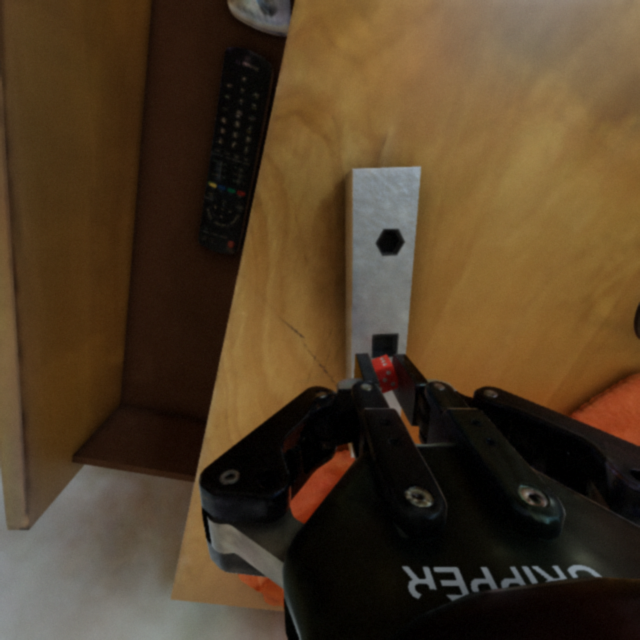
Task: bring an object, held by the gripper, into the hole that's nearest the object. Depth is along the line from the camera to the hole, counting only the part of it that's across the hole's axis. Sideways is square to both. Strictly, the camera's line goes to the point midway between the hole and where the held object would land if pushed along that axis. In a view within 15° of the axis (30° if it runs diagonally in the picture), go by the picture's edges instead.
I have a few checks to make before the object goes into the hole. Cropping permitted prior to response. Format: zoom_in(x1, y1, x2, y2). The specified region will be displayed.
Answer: zoom_in(320, 310, 420, 410)
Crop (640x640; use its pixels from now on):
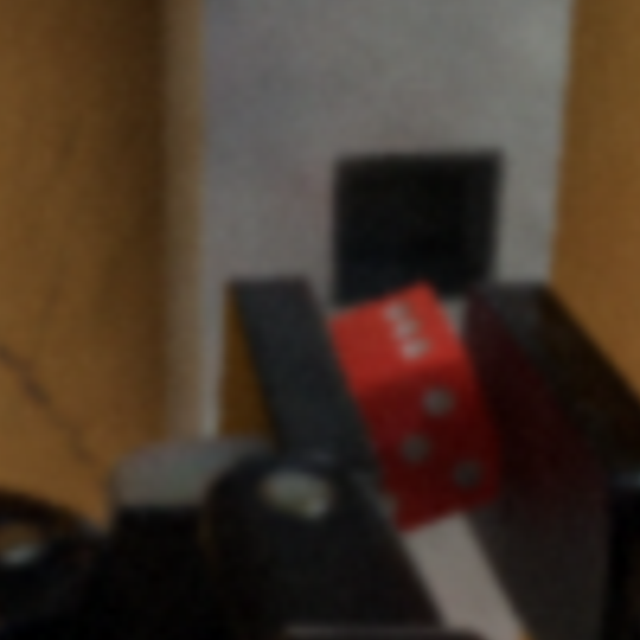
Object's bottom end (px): (378, 375)
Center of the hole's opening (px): (416, 230)
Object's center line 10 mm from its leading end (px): (401, 429)
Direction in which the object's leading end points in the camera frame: [0.00, -0.29, 0.96]
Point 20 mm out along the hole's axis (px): (474, 329)
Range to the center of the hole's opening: 18.9 cm
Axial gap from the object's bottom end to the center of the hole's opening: 20.2 mm
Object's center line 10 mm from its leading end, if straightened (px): (407, 436)
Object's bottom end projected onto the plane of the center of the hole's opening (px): (329, 271)
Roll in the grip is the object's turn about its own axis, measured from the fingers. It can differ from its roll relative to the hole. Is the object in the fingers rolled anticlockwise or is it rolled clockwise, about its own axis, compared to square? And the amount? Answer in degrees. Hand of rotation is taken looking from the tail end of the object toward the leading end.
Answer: Anticlockwise, 23 deg
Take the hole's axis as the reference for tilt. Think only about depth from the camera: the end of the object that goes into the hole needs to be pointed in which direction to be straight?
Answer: Toward the camera
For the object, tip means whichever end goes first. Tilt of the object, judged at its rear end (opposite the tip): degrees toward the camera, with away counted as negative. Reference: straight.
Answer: 5°
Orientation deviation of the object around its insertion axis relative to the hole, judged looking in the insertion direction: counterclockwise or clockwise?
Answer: counterclockwise
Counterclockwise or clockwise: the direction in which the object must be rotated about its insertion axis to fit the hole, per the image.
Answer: clockwise
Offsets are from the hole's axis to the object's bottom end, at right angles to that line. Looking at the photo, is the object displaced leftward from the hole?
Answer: Yes
